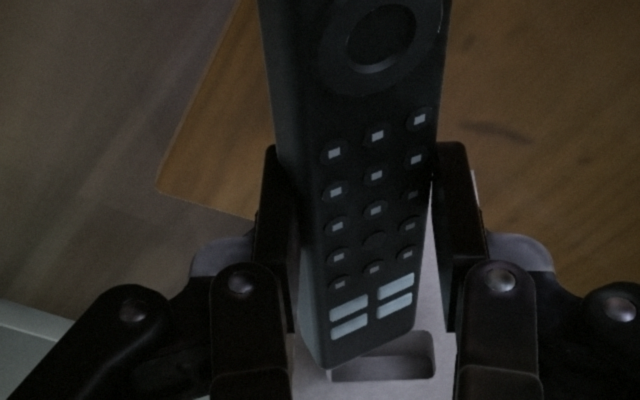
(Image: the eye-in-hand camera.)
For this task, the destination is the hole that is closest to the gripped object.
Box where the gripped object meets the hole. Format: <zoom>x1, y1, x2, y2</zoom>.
<zoom>170, 10, 560, 400</zoom>
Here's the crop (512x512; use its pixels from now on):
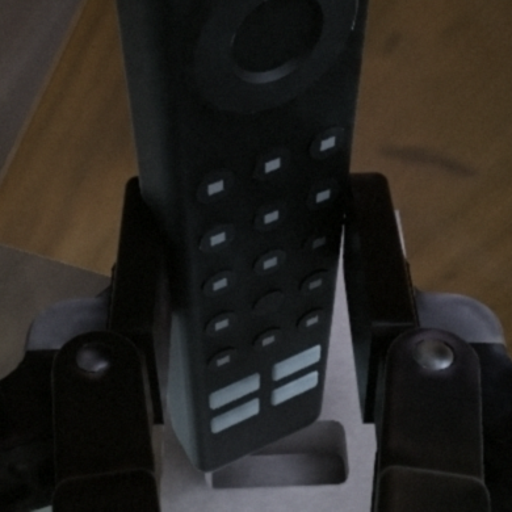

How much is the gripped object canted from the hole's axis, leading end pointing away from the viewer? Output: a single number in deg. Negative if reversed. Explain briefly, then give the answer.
Leading end at (247, 425)
50 mm back along its center line: (247, 298)
If it were straight, that would be at (229, 298)
The difference has a component of 2.0 px toward the viewer
At about 4.27 px/mm, that's 2.0 / 4.27 = 0.5 mm
Its back end leans asin(0.5 / 50) = 1° that way, so its leading end points away from the viewer
Answer: 1

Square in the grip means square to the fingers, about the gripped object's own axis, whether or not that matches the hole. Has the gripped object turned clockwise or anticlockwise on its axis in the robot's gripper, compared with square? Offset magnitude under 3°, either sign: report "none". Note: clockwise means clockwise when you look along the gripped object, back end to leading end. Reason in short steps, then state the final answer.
Across its leading end, its midline runs from (190, 452) to (302, 399)
Square in the fingers, that would run from (183, 425) to (311, 425)
So it's rolled about 28° anticlockwise
Answer: anticlockwise

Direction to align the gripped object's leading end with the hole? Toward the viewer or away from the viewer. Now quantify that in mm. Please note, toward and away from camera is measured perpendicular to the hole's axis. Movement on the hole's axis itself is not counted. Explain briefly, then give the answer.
Leading end at (247, 425), hole at (275, 454)
Gap along the axis ≈ 8.0 mm
Pushed straight in, it lands at (249, 441)
Its miss has a component of 14.9 px away from the viewer
Scale that way ≈ 3.87 px/mm
Offset = 14.9 / 3.87 = 3.9 mm
Answer: toward, 3.9 mm

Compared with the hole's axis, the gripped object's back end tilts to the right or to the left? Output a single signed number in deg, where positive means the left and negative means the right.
-4

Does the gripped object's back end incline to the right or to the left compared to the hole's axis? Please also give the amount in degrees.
right, 4°

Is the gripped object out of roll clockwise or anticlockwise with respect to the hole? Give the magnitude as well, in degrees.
anticlockwise, 27°

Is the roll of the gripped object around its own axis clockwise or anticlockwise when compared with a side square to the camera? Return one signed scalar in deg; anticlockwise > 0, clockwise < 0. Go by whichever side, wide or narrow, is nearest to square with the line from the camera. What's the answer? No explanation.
29
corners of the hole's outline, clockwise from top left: (205, 425), (344, 419), (350, 484), (204, 489)
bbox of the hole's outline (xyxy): [204, 419, 350, 489]
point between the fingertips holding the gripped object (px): (258, 213)
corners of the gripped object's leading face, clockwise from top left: (175, 426), (286, 375), (319, 424), (205, 479)
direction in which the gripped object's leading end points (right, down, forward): [0.04, 0.62, 0.78]
